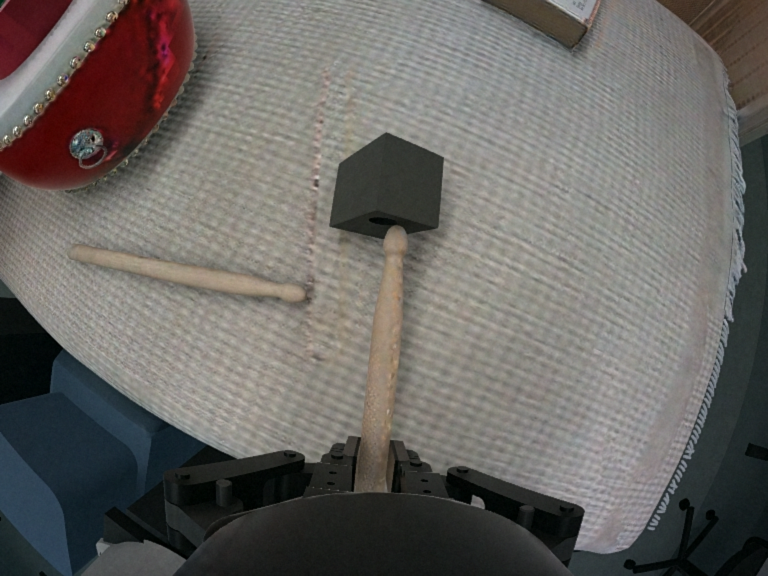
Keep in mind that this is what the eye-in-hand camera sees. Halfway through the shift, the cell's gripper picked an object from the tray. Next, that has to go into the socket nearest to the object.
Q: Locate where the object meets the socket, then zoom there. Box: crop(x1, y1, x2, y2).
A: crop(330, 200, 450, 320)
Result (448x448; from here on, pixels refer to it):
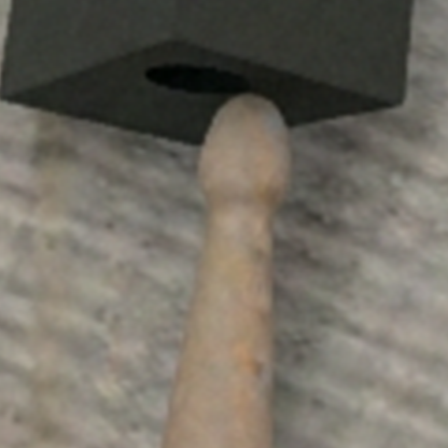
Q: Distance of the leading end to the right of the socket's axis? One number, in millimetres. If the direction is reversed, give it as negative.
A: +8
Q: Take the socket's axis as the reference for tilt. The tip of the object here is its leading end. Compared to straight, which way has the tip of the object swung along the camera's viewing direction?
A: Away from the camera
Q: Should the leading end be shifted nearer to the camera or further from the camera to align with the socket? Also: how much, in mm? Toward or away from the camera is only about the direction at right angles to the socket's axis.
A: Can't tell exactly from this view: probably between 6 mm nearer and 3 mm further. A closer look or another angle would help.
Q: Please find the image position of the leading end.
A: (252, 98)
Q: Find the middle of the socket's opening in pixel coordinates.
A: (198, 80)
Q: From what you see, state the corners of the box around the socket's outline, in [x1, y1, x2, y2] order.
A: [144, 64, 252, 94]
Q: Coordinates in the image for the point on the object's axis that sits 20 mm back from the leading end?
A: (239, 226)
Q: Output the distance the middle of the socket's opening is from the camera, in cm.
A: 19.0 cm
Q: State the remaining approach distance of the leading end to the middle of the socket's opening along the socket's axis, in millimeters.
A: 1 mm
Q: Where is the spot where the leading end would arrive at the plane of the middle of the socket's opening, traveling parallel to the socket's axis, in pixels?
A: (253, 90)
